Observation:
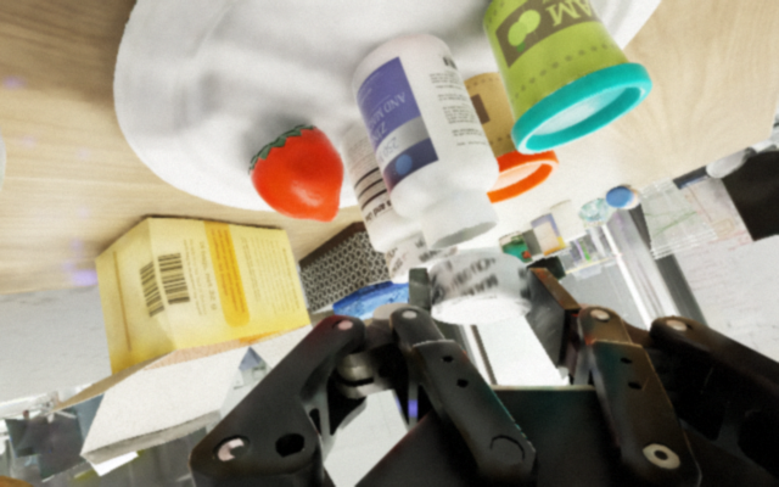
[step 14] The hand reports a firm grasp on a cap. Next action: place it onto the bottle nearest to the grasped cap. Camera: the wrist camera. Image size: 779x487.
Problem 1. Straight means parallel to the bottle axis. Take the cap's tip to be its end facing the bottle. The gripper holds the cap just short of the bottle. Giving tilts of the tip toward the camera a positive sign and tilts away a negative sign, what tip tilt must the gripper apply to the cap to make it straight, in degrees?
+16°
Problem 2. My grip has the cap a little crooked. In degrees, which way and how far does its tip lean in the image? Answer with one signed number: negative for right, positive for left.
-14°
